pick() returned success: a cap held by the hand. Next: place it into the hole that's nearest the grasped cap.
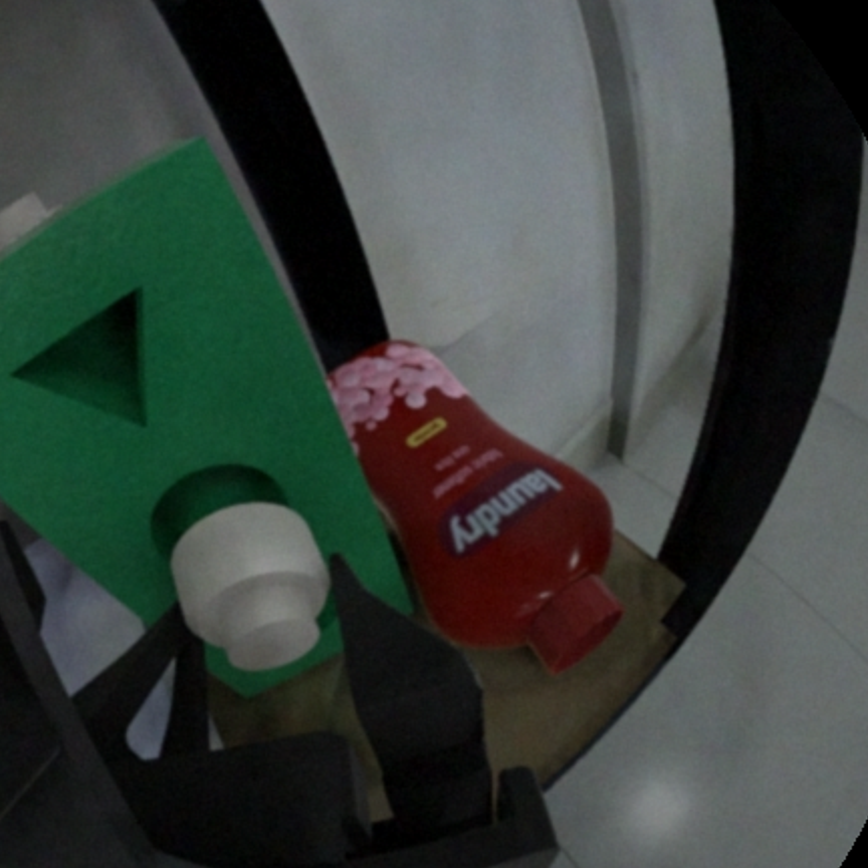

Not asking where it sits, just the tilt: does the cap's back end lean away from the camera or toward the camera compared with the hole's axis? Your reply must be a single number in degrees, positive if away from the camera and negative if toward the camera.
+4
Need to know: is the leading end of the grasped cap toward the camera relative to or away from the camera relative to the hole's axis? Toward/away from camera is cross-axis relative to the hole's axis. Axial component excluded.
away
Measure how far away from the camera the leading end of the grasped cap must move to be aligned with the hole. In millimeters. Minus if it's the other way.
-5
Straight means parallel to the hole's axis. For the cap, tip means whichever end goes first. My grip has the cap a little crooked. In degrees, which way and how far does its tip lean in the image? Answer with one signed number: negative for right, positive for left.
-2°
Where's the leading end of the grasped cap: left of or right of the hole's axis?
right
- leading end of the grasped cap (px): (243,556)
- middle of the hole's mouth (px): (221,524)
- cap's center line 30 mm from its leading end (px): (270,637)
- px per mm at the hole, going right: 3.1
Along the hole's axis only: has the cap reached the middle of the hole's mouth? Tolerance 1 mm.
no
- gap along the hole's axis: 12 mm
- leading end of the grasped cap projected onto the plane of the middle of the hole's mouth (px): (233,531)
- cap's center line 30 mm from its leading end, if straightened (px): (272,632)
